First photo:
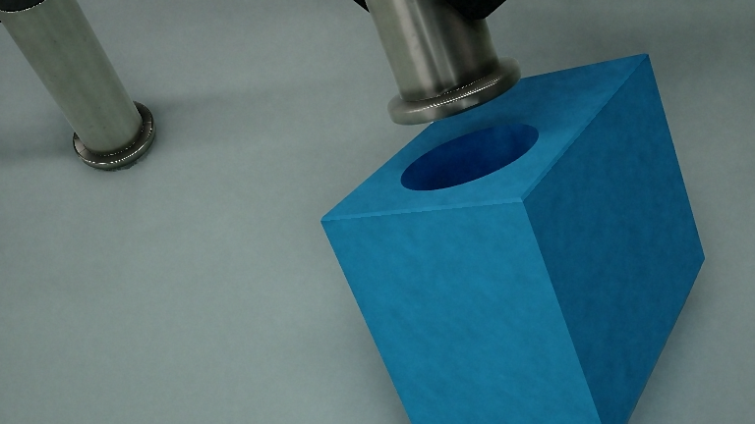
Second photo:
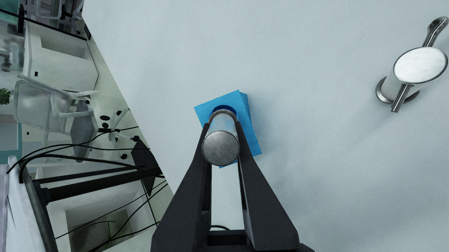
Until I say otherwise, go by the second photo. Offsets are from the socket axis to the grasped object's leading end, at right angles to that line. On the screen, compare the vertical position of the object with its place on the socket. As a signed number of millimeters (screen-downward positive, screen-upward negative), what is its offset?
+2 mm
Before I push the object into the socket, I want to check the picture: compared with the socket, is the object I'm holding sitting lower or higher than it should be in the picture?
lower
